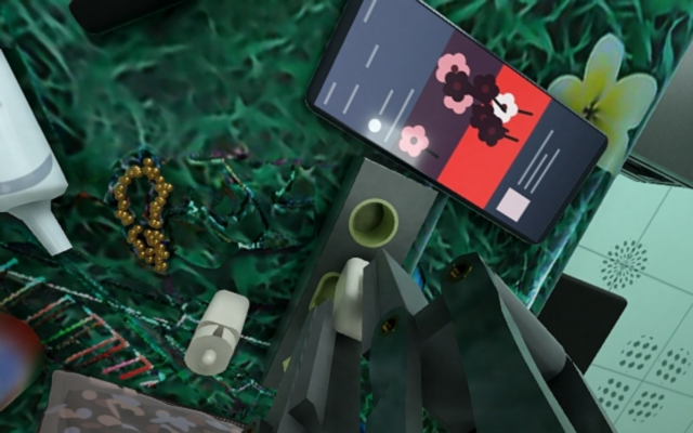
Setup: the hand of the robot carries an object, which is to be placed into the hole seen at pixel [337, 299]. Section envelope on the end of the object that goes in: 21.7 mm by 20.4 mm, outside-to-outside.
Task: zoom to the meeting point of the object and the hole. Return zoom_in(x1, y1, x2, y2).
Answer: zoom_in(280, 160, 450, 330)
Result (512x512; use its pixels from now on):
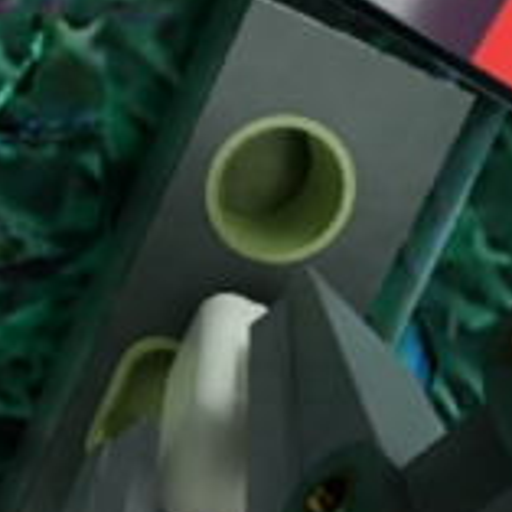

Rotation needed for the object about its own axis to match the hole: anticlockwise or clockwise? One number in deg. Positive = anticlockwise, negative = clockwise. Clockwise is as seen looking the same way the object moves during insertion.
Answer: -1

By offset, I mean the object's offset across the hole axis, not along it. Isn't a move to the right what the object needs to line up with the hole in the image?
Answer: No

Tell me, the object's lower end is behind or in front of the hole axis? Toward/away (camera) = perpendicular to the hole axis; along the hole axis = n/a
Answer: In front

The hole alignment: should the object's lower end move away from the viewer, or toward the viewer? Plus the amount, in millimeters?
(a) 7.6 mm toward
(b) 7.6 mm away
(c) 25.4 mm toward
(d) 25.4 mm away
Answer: b

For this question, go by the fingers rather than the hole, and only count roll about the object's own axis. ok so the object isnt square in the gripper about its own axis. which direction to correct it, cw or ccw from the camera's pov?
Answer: cw

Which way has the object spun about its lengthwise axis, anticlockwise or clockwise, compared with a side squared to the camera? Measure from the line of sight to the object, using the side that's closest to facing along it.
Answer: Clockwise

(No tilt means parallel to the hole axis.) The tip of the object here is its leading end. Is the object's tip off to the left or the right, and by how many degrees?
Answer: The right, 9°

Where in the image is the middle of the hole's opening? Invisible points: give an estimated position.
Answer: (172, 418)

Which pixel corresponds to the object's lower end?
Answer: (239, 362)

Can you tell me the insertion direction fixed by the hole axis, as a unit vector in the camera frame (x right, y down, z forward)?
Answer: [-0.14, -0.23, 0.96]

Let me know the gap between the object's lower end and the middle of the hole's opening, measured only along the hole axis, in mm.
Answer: 3.3

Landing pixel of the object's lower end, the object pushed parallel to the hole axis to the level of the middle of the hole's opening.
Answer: (235, 354)
